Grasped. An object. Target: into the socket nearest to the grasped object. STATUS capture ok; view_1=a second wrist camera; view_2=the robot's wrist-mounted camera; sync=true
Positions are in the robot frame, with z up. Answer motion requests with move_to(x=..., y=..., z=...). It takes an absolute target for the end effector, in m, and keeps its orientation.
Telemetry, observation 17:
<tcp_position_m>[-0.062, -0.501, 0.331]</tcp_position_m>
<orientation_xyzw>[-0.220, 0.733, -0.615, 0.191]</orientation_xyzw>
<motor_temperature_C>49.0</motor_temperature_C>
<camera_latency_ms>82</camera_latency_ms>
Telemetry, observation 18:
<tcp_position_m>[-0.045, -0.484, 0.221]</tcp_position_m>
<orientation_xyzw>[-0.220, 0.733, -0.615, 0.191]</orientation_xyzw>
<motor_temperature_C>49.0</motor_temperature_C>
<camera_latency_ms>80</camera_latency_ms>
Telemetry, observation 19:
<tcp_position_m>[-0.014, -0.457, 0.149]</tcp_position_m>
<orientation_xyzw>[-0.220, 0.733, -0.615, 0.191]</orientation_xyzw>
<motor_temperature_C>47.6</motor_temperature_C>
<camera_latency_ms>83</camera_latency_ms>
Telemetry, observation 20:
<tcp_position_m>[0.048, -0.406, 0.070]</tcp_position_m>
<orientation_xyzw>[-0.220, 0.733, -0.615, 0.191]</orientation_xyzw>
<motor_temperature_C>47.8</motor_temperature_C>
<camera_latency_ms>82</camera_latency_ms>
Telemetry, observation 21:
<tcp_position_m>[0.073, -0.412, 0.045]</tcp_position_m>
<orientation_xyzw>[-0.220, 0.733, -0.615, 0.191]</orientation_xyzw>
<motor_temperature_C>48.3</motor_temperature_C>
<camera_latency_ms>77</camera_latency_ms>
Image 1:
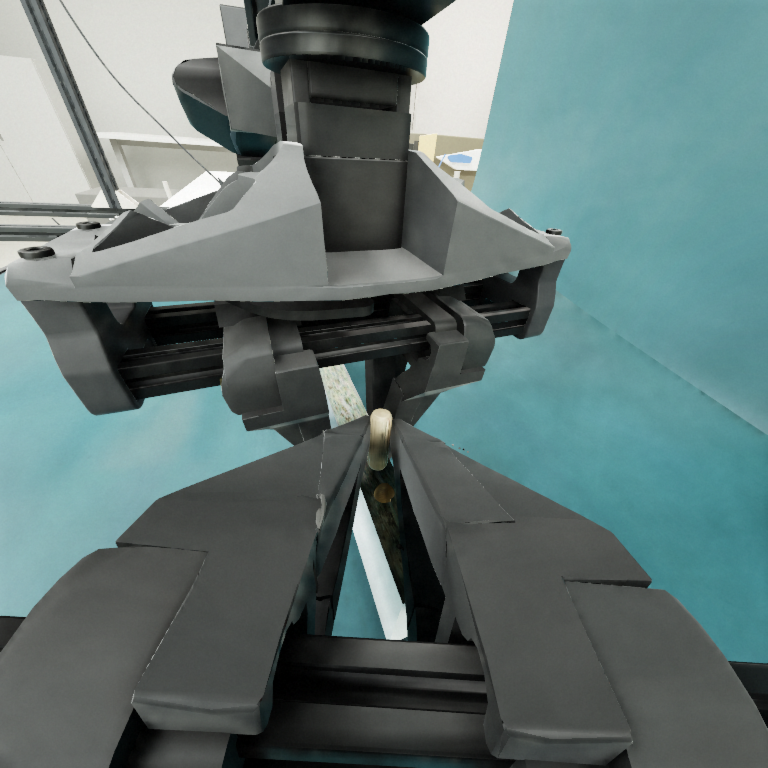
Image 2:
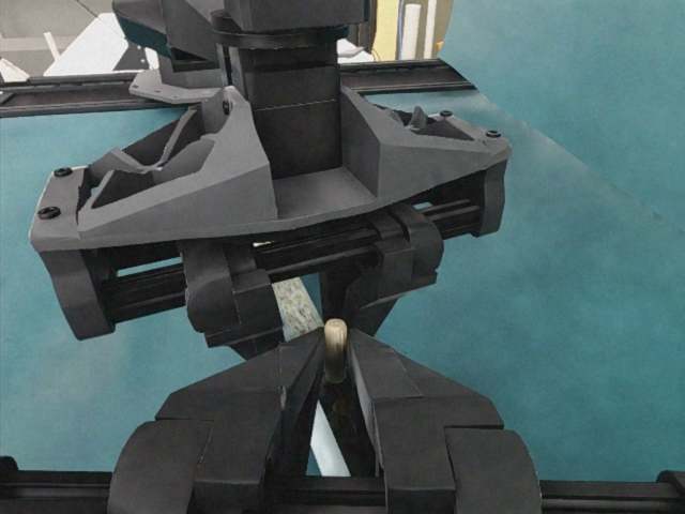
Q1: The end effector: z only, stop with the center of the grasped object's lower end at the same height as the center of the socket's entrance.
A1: move_to(x=0.073, y=-0.412, z=0.042)
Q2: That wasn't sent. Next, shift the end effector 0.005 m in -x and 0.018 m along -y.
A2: move_to(x=0.068, y=-0.430, z=0.045)
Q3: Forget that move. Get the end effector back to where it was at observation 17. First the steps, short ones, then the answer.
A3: Now at [0.073, -0.412, 0.045]
Move by [-0.135, -0.089, 0.286]
x: 0.073 - 0.135 = -0.062
y: -0.412 - 0.089 = -0.501
z: 0.045 + 0.286 = 0.331
Answer: move_to(x=-0.062, y=-0.501, z=0.331)
